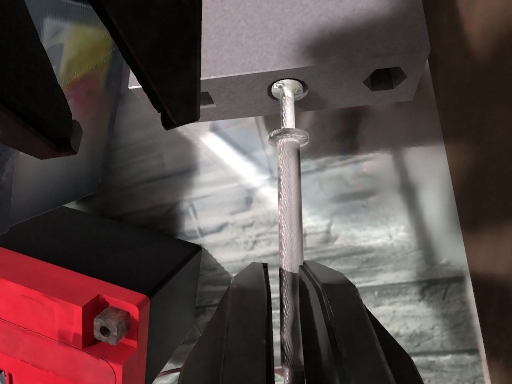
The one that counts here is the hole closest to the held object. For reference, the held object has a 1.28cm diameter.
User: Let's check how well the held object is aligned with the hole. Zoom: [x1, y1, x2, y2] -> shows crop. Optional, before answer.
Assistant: [180, 20, 400, 240]
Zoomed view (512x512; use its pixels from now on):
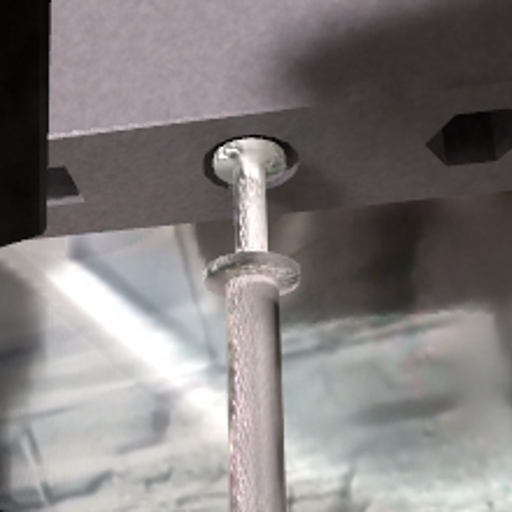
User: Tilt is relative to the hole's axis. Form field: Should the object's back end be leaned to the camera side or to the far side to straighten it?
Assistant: The back end should be leaned 3.6° to the camera side.
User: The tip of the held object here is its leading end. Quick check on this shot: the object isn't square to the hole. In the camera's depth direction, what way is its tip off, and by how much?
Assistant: Toward the camera, 3.6°
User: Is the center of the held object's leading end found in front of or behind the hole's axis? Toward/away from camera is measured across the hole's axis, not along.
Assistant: In front
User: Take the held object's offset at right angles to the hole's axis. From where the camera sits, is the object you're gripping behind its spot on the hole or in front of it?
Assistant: In front
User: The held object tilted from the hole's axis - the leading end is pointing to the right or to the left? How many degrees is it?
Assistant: 0.4° right
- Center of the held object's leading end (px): (249, 158)
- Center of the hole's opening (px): (250, 164)
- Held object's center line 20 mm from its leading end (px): (252, 290)
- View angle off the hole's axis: 55.9°
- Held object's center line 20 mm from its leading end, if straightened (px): (253, 287)
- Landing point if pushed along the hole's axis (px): (249, 151)
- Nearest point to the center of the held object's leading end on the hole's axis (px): (250, 171)
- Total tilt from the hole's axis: 3.6°
